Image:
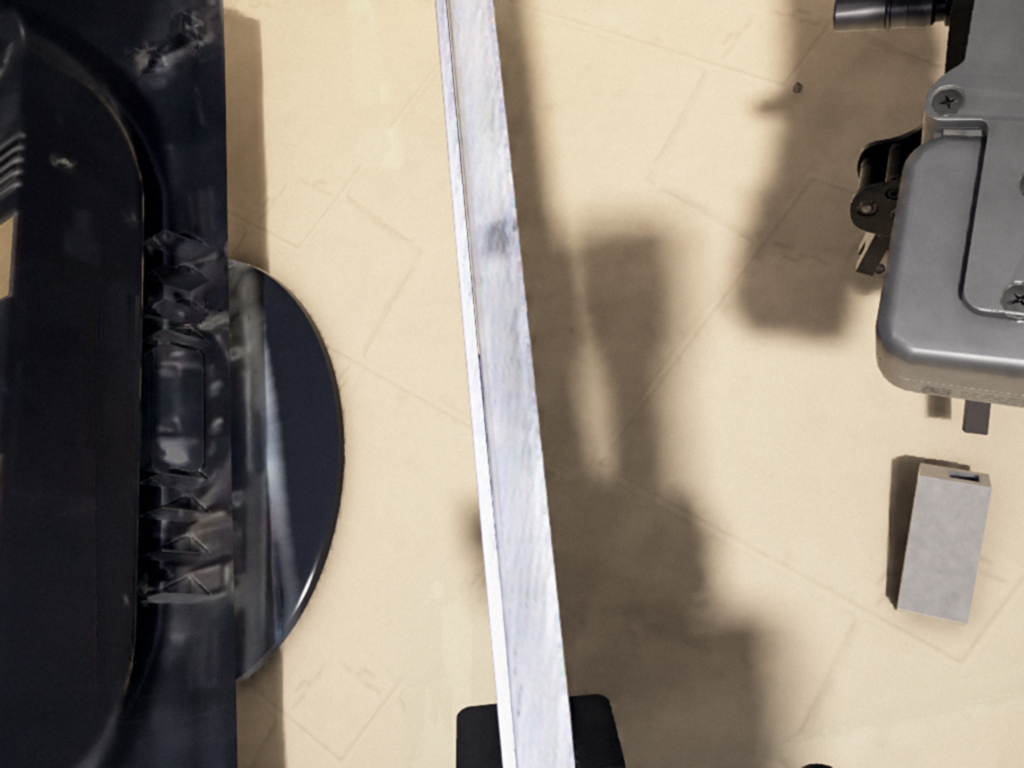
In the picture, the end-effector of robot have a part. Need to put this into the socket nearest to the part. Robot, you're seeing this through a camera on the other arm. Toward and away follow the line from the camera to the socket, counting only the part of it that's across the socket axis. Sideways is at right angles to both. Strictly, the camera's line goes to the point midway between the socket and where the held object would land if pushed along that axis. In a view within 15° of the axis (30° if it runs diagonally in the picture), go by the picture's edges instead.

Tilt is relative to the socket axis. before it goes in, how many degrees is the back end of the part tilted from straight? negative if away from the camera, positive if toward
-6°

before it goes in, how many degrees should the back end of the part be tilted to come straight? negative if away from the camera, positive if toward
+6°

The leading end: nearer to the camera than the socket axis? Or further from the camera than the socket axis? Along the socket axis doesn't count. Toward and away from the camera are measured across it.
Nearer

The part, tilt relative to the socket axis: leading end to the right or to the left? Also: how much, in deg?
Right, 3°

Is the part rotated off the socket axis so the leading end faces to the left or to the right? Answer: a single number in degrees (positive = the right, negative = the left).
3

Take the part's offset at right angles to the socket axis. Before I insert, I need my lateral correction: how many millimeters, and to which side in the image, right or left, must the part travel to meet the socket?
1 mm, left

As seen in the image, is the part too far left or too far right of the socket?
Too far right

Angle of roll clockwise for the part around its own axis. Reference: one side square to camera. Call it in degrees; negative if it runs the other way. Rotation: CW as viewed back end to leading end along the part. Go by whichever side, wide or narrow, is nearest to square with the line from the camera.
-6

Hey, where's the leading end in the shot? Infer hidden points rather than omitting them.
[974, 432]

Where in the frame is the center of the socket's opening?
[964, 476]

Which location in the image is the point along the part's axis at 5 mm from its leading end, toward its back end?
[976, 419]

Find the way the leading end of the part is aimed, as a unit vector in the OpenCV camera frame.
[-0.08, 0.99, 0.08]

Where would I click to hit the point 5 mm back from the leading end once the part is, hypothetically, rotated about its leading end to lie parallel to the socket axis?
[976, 419]

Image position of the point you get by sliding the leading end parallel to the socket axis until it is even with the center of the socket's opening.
[966, 480]
